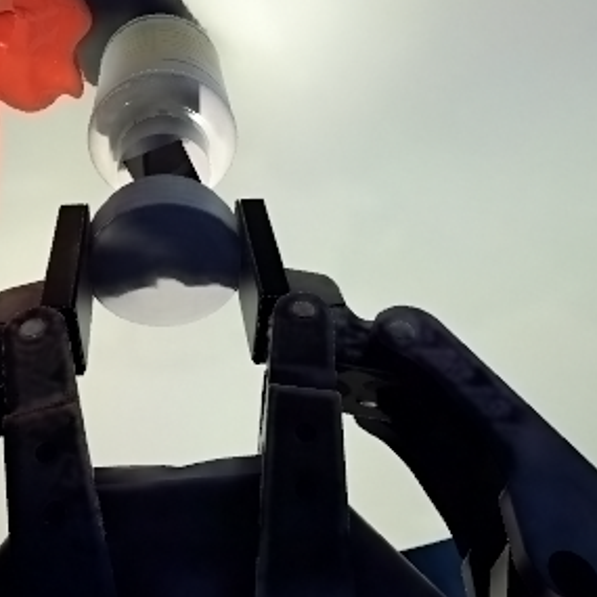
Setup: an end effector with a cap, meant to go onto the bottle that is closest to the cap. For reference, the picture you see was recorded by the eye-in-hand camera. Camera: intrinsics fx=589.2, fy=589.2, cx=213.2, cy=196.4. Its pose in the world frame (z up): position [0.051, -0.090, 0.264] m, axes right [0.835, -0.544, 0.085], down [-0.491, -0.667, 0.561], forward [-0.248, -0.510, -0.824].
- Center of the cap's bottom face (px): (164, 232)

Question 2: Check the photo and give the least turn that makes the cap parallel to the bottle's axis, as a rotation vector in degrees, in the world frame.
[1, -1, 0]

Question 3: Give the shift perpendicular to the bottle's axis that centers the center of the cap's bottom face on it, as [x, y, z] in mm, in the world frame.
[-5.3, -8.4, 0.0]
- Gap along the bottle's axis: 45 mm
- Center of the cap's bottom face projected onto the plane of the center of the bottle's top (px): (162, 149)
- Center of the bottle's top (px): (164, 174)
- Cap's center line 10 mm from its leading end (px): (165, 255)

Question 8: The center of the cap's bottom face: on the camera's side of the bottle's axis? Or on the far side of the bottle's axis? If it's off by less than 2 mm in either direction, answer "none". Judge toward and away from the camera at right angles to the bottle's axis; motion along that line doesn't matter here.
Camera's side

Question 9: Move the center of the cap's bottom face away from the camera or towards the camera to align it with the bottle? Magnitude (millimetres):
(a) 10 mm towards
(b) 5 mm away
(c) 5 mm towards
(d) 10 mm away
d
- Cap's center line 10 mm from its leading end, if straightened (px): (165, 256)
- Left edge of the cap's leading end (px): (96, 234)

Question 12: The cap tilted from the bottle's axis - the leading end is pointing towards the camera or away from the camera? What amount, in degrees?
1° away

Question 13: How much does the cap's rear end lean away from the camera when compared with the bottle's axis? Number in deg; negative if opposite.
-1

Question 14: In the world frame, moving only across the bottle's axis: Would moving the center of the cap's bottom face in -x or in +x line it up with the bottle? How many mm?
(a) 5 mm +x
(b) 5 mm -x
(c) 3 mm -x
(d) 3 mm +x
b
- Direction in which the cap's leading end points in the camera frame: [-0.09, -0.55, 0.83]

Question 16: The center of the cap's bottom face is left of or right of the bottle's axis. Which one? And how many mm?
0 mm
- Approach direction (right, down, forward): [-0.08, -0.56, 0.82]

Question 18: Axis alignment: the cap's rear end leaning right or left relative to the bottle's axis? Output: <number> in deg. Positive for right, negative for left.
0
